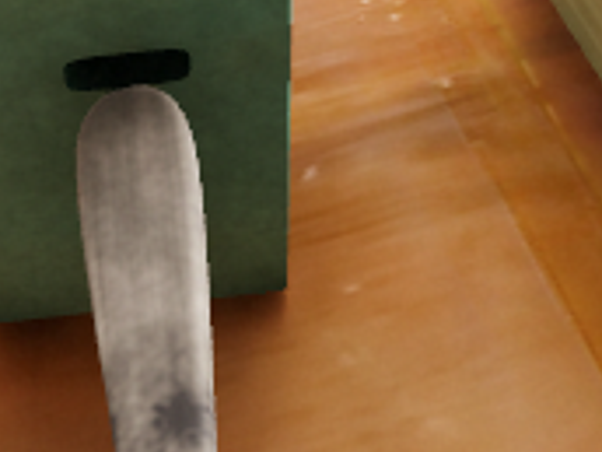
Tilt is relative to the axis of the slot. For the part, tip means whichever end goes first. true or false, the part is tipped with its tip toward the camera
false

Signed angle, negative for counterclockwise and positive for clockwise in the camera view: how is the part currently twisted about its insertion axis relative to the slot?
-10°
